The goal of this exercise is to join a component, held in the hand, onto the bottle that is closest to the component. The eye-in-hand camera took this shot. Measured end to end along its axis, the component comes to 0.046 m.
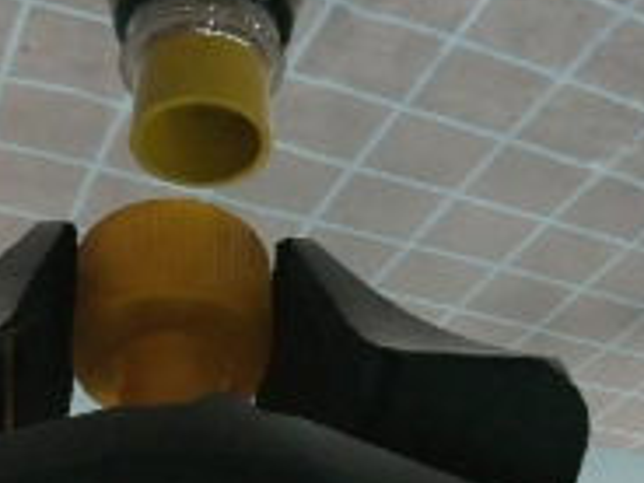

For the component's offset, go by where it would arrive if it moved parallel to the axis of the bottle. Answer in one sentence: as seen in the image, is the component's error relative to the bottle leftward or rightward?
Its error is leftward.
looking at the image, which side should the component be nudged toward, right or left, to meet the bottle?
right
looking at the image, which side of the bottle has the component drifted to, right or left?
left
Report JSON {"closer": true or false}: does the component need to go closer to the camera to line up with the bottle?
{"closer": false}
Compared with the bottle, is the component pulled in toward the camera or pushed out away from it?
Pulled in
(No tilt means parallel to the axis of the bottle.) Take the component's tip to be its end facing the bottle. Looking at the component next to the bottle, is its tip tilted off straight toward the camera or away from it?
Its tip is tilted off away from the camera.
